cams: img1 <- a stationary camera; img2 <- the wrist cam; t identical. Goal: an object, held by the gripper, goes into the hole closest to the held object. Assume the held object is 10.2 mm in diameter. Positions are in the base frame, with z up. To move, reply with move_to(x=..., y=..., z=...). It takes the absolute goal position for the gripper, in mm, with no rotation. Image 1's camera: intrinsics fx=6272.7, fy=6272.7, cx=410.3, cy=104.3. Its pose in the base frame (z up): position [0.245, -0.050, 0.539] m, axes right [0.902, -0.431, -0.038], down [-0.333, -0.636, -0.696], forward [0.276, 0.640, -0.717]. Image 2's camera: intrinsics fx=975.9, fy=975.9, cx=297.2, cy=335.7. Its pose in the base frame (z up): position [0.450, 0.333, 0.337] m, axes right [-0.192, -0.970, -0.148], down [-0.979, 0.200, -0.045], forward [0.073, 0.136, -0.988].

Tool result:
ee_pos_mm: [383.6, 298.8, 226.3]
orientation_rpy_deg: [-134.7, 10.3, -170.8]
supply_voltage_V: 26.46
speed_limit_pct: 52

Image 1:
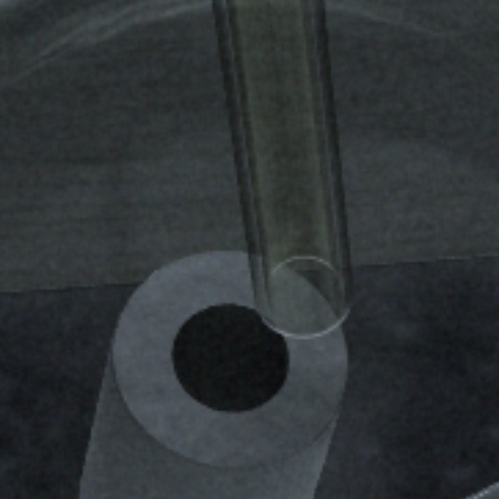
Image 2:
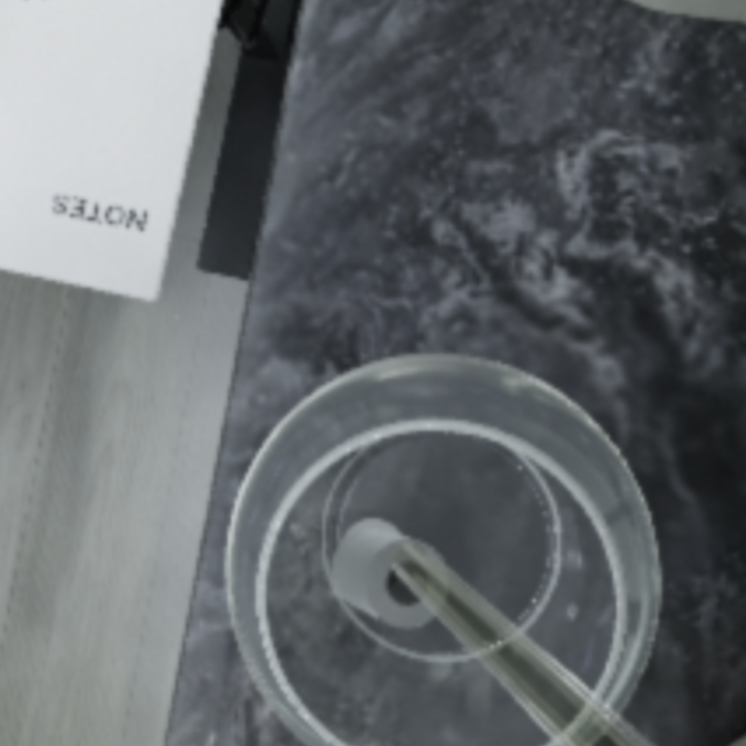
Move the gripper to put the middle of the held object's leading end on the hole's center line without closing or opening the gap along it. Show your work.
Now at [383.6, 298.8, 226.3]
Move by [-7.5, -0.6, -0.1]
x: 383.6 - 7.5 = 376.1
y: 298.8 - 0.6 = 298.2
z: 226.3 - 0.1 = 226.2
So: move_to(x=376.1, y=298.2, z=226.2)
